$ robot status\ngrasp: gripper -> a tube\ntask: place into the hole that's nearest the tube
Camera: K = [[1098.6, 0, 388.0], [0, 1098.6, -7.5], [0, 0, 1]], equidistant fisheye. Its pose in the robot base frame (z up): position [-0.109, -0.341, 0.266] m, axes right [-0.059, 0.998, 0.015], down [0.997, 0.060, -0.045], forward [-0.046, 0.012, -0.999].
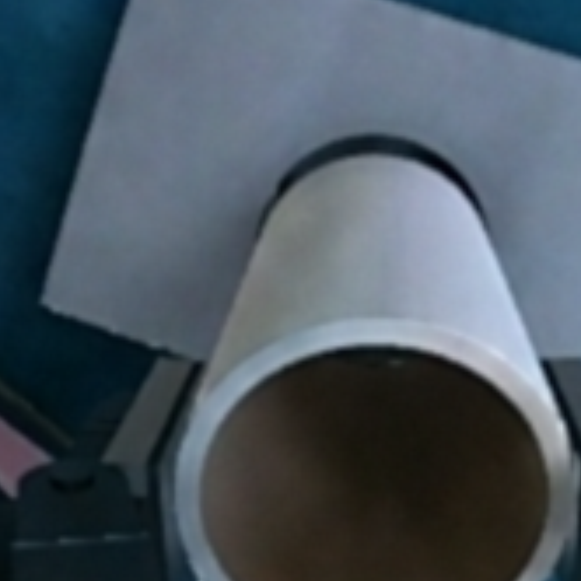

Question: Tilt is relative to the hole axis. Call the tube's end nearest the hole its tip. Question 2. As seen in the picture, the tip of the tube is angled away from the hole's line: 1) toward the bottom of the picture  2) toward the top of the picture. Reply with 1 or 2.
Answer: 2
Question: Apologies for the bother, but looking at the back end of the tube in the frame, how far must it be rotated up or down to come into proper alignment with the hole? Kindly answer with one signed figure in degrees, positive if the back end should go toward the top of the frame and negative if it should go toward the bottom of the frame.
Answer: +4.4°
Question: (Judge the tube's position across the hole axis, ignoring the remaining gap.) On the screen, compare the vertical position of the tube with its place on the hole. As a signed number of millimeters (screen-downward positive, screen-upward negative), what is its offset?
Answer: +3.1 mm
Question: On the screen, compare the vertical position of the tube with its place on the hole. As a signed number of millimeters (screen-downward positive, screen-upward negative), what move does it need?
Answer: -3.1 mm
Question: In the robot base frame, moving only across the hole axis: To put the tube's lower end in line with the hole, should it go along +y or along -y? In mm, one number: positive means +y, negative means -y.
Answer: -0.3
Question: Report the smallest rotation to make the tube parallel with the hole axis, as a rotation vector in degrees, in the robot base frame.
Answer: [0, -4, 0]
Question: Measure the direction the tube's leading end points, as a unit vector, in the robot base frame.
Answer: [-0.08, 0.00, -1.00]
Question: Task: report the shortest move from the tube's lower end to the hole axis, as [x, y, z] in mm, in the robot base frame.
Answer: [-3.1, -0.3, 0.0]
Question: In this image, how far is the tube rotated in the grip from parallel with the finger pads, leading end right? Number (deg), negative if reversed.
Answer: -0.2
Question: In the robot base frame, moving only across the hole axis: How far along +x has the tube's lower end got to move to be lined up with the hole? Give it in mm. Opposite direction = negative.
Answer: -3.1
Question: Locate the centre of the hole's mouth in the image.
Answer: (372, 251)
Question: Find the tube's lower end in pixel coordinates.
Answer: (373, 271)
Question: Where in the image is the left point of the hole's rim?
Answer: (254, 250)
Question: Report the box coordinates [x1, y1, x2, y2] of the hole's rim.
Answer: [255, 134, 489, 363]
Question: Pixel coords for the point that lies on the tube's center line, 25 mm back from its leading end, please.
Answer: (373, 311)
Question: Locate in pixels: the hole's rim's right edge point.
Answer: (491, 250)
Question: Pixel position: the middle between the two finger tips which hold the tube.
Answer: (371, 437)
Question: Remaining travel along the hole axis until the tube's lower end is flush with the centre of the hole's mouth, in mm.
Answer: Can't tell exactly when looking along the axis: about 0 to 13 mm. A side view would help.
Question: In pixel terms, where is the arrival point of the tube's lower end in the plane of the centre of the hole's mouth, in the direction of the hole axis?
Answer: (373, 266)
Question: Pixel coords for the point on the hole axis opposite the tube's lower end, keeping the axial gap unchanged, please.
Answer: (372, 255)
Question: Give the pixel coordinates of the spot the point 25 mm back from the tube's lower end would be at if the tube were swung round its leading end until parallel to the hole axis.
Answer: (373, 300)
